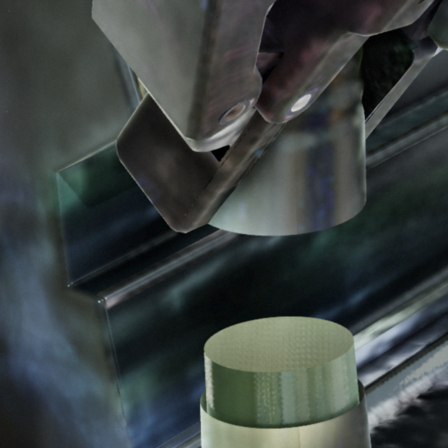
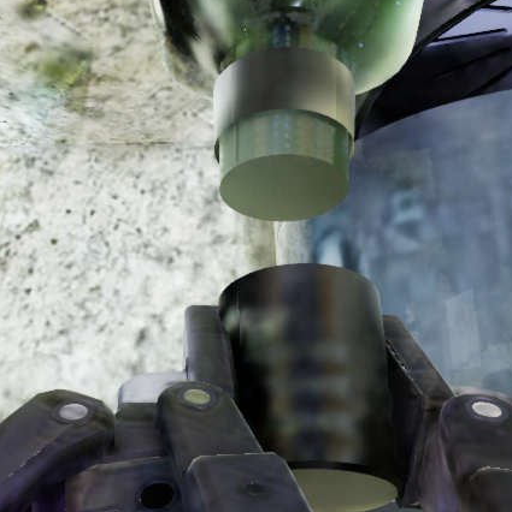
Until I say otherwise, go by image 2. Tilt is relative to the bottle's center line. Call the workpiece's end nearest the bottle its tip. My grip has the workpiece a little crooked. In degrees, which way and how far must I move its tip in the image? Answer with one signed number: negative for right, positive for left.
-3°

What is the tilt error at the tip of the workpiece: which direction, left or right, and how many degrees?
Left, 3°

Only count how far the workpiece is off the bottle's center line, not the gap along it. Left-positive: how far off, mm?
-3 mm

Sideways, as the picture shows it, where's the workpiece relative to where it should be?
Too far right

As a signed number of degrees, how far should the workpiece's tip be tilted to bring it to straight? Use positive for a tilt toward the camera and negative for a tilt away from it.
+4°

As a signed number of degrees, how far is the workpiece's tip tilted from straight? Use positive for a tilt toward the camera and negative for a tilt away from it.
-4°

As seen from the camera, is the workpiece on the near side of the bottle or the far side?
near

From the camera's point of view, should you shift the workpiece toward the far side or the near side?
The far side

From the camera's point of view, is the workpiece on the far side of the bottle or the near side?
The near side
